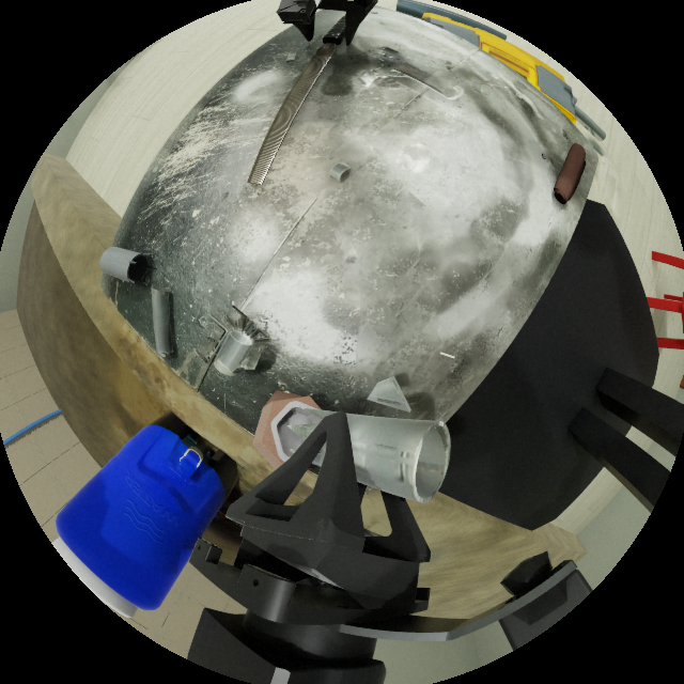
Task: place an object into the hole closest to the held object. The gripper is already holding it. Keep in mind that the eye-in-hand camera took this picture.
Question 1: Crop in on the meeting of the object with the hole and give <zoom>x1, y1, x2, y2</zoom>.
<zoom>160, 230, 430, 500</zoom>
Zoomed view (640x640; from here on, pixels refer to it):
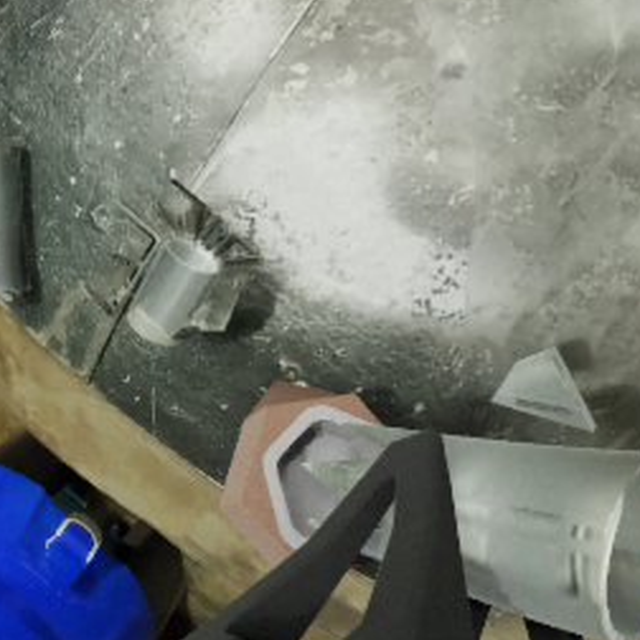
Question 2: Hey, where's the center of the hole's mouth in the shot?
[334, 482]
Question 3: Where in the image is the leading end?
[345, 480]
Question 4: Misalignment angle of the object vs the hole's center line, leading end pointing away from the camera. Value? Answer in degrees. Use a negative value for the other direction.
-1
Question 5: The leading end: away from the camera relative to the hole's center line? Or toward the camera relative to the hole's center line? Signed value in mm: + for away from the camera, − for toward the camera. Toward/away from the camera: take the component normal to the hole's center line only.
0
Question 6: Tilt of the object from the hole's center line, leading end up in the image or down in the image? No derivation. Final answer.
up
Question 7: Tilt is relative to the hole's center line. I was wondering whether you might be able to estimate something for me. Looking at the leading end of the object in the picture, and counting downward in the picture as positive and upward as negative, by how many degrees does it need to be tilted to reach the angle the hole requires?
+17°
